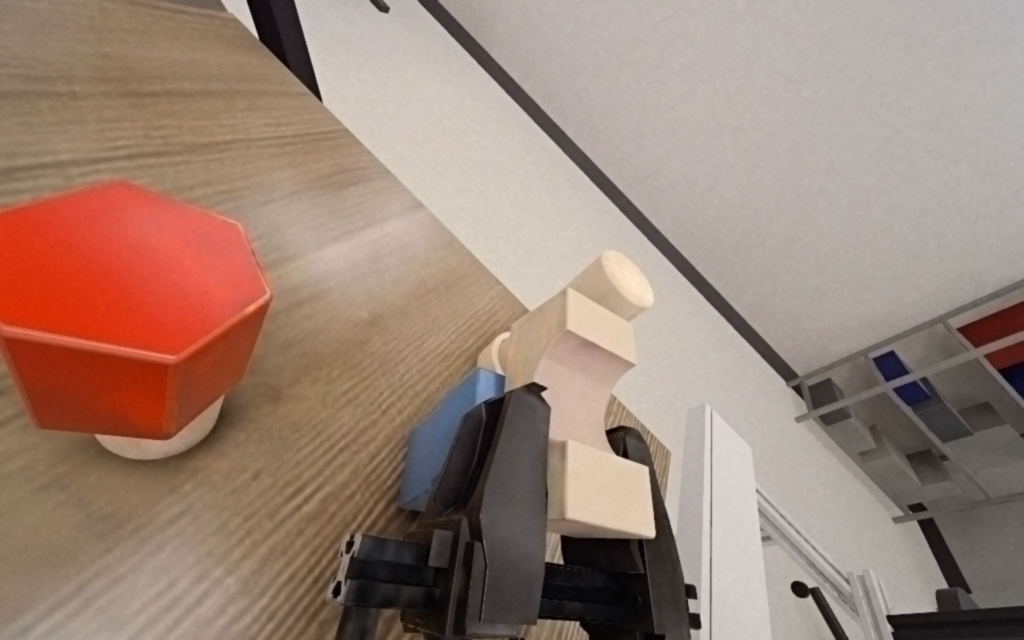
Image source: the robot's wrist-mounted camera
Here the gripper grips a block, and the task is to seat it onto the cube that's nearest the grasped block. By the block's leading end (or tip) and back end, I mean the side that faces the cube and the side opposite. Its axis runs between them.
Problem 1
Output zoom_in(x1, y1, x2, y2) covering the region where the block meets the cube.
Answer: zoom_in(360, 260, 670, 570)
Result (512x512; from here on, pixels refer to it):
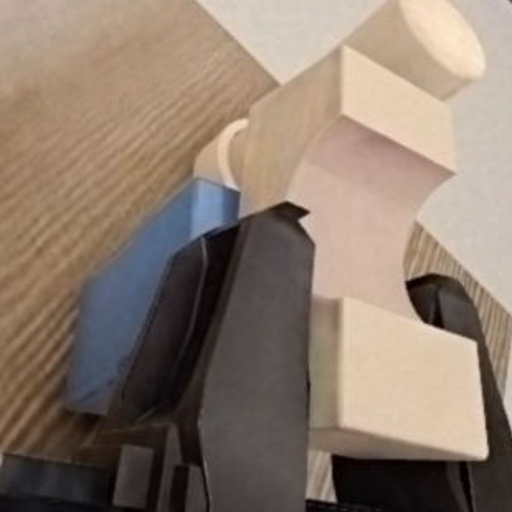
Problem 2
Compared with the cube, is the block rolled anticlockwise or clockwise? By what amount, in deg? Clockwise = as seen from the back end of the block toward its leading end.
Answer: 1° clockwise
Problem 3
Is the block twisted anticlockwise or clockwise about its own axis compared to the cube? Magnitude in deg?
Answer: 1° clockwise
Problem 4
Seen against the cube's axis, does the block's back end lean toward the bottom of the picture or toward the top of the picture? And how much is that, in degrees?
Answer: 7° down
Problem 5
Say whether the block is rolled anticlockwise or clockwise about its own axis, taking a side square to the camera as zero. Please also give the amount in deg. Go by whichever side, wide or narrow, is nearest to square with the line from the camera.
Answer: 30° clockwise
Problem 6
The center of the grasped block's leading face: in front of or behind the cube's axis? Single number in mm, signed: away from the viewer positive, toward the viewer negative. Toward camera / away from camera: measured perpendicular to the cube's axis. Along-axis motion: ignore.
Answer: 2
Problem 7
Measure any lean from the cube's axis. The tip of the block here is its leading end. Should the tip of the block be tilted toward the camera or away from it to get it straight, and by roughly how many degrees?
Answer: Toward the camera, 4°
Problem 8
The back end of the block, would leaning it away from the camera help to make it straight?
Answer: Yes
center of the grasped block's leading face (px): (296, 267)
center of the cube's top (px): (255, 259)
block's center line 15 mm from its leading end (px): (351, 247)
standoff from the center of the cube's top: 6 mm
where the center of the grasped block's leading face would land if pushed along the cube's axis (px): (277, 279)
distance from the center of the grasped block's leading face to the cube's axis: 6 mm
